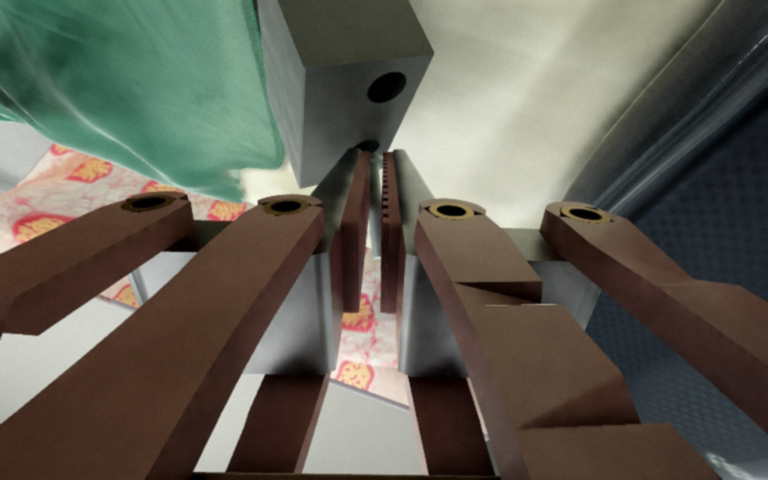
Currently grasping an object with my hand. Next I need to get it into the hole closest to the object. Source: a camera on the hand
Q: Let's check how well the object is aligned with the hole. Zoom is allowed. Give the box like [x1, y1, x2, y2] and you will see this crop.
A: [260, 70, 450, 260]
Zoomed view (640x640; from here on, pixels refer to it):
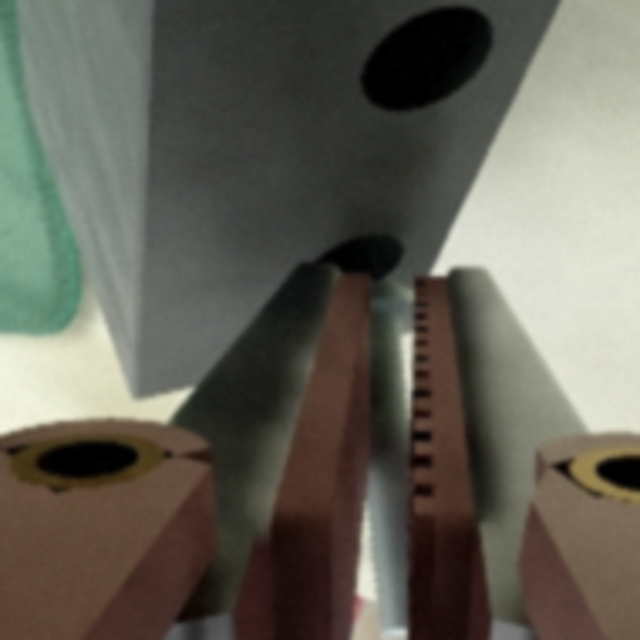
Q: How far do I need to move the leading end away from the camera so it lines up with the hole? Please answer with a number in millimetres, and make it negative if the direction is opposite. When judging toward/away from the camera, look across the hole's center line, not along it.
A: 2.3
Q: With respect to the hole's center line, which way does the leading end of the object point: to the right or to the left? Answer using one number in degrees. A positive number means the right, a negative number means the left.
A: 15
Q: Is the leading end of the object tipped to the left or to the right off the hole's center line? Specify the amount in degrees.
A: Right, 15°
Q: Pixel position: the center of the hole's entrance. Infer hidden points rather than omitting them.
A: (353, 267)
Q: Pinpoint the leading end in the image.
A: (368, 292)
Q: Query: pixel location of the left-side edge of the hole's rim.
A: (303, 288)
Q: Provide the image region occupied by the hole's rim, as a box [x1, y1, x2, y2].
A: [302, 234, 403, 298]
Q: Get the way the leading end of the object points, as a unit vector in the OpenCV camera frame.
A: [-0.12, -0.97, 0.20]
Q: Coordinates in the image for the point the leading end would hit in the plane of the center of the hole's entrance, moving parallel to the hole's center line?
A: (354, 256)
